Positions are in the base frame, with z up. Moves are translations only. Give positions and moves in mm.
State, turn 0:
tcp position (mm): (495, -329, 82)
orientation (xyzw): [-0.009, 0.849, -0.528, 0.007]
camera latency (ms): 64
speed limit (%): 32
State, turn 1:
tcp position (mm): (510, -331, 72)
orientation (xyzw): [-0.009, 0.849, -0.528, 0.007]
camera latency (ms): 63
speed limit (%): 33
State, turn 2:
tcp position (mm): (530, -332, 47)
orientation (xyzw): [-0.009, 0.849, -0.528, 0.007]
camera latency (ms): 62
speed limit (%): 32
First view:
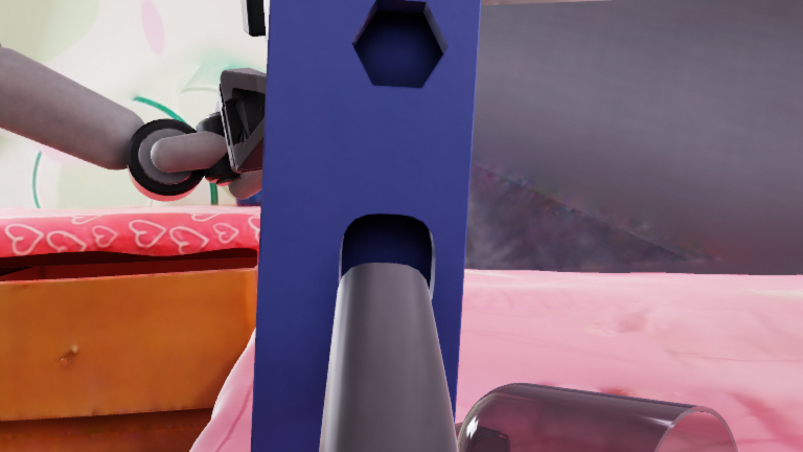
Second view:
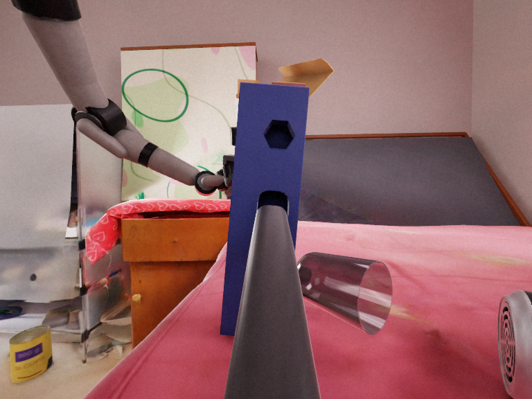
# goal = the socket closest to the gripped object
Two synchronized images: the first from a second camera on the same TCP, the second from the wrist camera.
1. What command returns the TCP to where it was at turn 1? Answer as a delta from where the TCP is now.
(-20, 1, 25)

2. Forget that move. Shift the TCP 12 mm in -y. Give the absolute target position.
(530, -344, 47)

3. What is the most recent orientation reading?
[-0.009, 0.849, -0.528, 0.007]
